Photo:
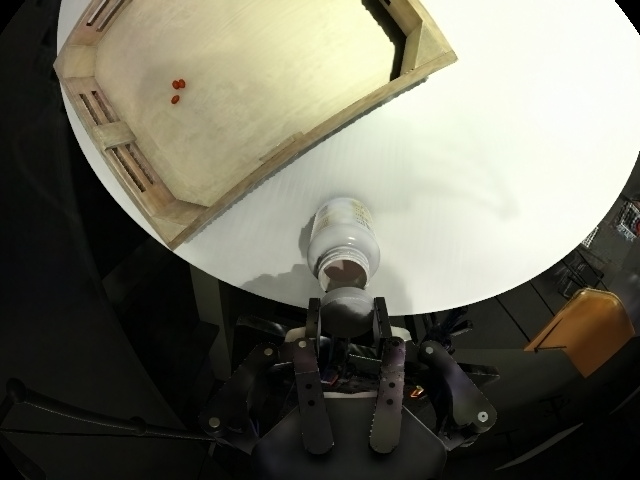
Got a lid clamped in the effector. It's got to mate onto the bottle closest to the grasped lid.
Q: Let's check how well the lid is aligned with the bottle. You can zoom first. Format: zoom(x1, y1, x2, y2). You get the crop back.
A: zoom(240, 220, 390, 370)
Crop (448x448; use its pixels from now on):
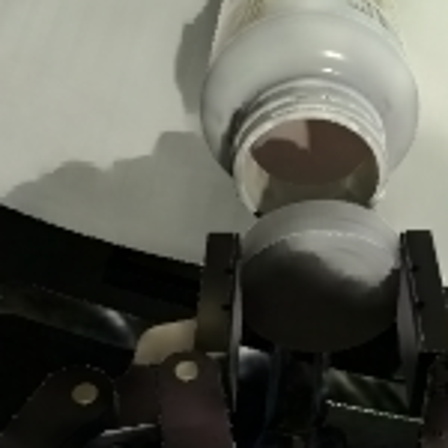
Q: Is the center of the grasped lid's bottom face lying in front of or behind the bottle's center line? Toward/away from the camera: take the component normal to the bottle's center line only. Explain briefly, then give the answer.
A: Leading end at [320, 264], bottle at [309, 176]
Gap along the axis ≈ 5.3 mm
Pushed straight on, it lands at [319, 249]
Its miss has a component of 72.7 px away from the viewer
Scale that way ≈ 3.3 px/mm
Offset = 72.7 / 3.3 = 22.0 mm
So: behind
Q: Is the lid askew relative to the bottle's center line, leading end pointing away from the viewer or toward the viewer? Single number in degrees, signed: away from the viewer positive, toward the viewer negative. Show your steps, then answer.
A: If it were straight, the lid would be seen about 43° from end-on
It's seen about 43° from end-on
Its back end leans 43 - 43 = 0°
So: 0
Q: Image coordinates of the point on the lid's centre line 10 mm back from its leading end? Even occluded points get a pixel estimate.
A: [320, 293]
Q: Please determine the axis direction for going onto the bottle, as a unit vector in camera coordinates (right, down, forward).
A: [0.07, -0.47, 0.88]
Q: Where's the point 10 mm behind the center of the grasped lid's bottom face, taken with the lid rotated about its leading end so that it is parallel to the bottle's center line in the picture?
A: [320, 293]
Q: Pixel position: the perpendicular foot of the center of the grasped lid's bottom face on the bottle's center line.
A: [309, 190]
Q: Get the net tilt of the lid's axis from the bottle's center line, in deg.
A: 1
